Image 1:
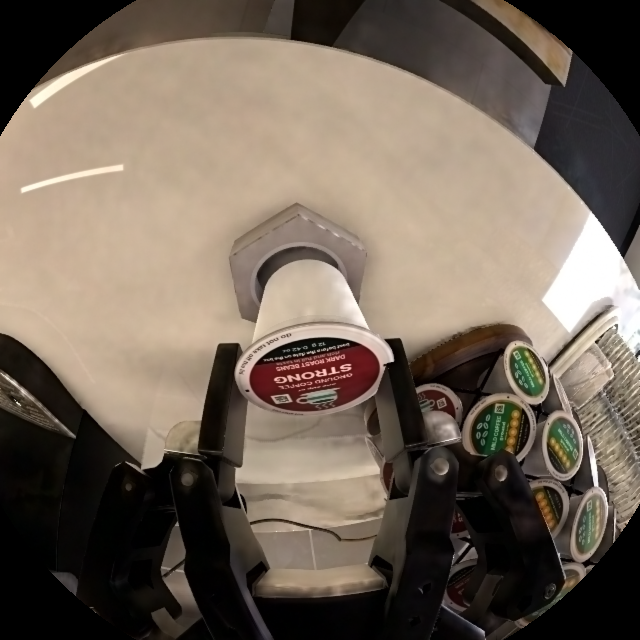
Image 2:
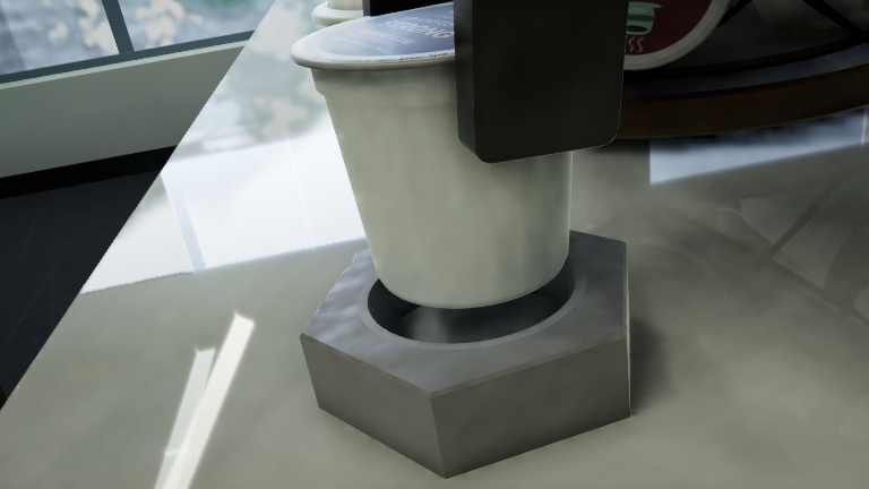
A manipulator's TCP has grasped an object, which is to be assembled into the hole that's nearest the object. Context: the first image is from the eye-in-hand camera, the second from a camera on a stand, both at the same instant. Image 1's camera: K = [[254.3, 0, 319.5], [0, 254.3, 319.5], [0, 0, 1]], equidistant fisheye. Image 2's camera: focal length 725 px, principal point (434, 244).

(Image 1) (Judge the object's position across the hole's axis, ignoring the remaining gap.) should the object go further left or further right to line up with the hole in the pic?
further left
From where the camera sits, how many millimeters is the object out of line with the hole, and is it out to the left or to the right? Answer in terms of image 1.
2.5 mm, to the right
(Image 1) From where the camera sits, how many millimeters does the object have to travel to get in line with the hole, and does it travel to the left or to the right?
2.5 mm, to the left
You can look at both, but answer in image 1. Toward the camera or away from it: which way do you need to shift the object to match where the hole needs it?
Toward
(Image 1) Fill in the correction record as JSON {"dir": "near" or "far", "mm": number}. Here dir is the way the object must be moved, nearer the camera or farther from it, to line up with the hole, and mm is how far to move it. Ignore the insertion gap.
{"dir": "near", "mm": 2.0}
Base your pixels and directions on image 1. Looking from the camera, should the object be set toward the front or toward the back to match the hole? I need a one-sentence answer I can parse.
It should be set toward the front.
